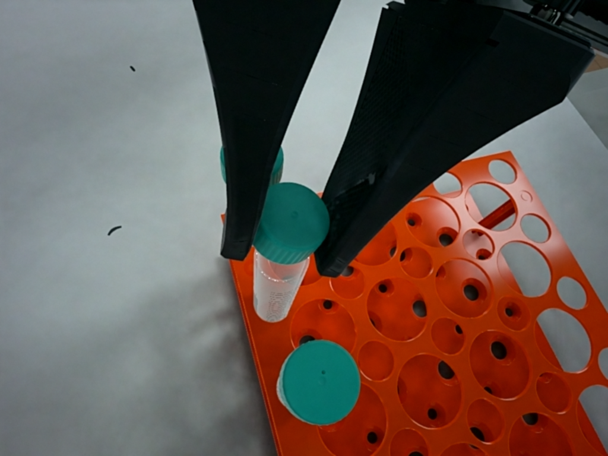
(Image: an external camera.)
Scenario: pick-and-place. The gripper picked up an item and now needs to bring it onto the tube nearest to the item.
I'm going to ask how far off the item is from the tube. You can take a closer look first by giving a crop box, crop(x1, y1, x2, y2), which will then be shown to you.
crop(210, 160, 370, 320)
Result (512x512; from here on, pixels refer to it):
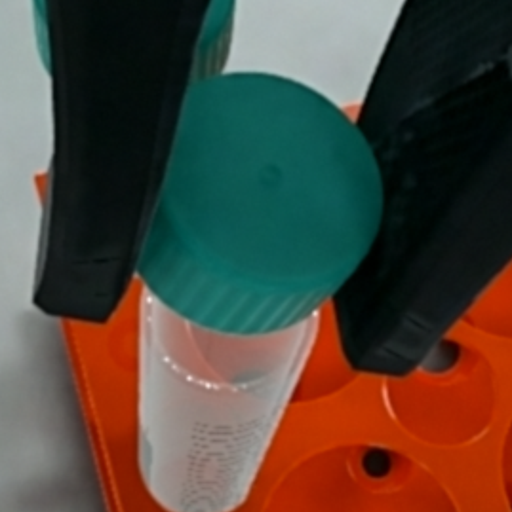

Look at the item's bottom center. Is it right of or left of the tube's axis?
left

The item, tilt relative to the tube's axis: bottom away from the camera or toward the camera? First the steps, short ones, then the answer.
Bottom at (234, 226)
10 mm back along its center line: (269, 177)
If it were straight, that would be at (244, 179)
The difference has a component of 8.4 px away from the camera
At about 10.69 px/mm, that's 8.4 / 10.69 = 0.8 mm
Its top leans asin(0.8 / 10) = 5° that way, so its bottom points toward the camera
Final answer: toward

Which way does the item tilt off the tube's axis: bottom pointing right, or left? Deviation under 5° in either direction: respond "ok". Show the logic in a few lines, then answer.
Bottom at (234, 226)
10 mm back along its center line: (269, 177)
If it were straight, that would be at (244, 179)
The difference has a component of 23.8 px right
At about 11.92 px/mm, that's 23.8 / 11.92 = 2.0 mm
Its top leans asin(2.0 / 10) = 12° that way, so its bottom points left
Final answer: left

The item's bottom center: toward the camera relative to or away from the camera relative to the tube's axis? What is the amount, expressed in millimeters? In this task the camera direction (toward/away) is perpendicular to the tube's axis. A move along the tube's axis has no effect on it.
away, 6.1 mm

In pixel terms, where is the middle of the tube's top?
(230, 309)

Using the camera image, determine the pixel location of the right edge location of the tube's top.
(318, 327)

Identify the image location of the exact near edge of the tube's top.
(212, 394)

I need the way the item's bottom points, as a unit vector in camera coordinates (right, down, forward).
[-0.33, 0.41, 0.85]

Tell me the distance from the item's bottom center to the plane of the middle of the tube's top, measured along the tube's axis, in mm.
5.2 mm

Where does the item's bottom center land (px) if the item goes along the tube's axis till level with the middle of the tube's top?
(230, 247)

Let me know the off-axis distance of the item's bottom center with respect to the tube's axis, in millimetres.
6.2 mm
